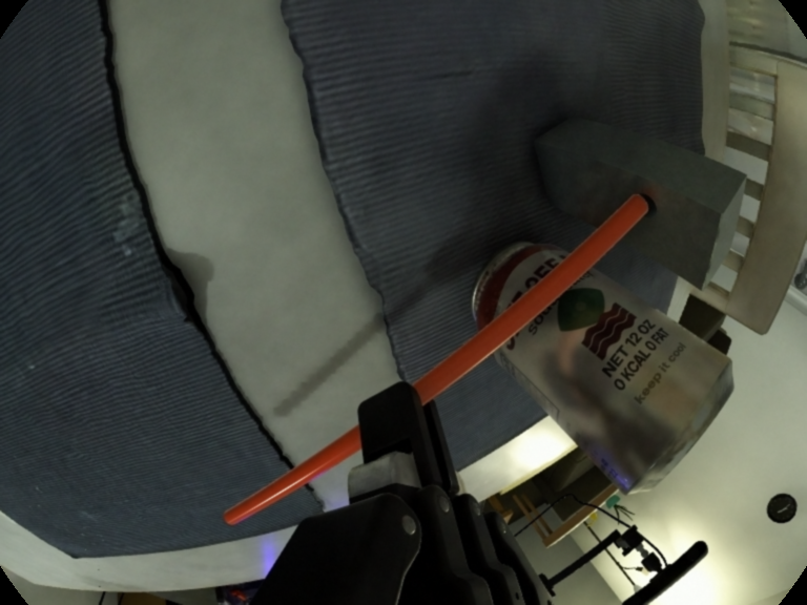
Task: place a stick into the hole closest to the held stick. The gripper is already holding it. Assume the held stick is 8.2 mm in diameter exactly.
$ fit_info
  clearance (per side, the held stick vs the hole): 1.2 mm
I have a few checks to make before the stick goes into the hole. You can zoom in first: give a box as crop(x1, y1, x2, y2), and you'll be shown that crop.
crop(570, 140, 680, 250)
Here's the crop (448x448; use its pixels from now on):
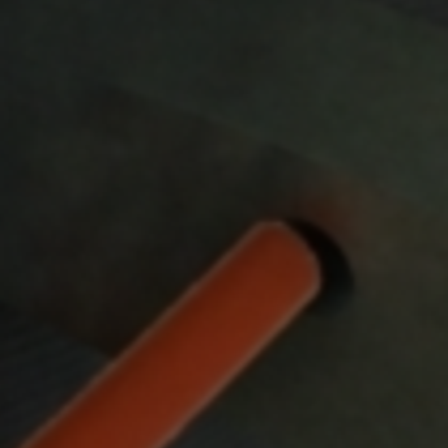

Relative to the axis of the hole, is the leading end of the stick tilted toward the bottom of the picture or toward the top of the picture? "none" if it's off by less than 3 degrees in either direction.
none

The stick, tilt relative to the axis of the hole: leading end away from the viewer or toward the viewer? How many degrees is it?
9 degrees toward

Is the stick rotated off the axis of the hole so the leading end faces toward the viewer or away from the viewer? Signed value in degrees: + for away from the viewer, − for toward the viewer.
-9

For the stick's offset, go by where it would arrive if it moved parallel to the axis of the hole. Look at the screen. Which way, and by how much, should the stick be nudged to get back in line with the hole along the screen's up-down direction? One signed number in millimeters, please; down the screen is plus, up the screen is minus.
+2.1 mm

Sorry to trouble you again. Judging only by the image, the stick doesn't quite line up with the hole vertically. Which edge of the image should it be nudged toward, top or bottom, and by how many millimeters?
Bottom, 2.1 mm
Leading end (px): (287, 258)
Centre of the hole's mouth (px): (308, 268)
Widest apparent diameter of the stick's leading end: 90 px
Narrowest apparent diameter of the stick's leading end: 47 px
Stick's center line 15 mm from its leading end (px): (192, 352)
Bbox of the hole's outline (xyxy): [263, 217, 354, 318]
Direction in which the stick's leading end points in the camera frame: [0.76, -0.63, -0.13]
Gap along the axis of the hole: 1.9 mm
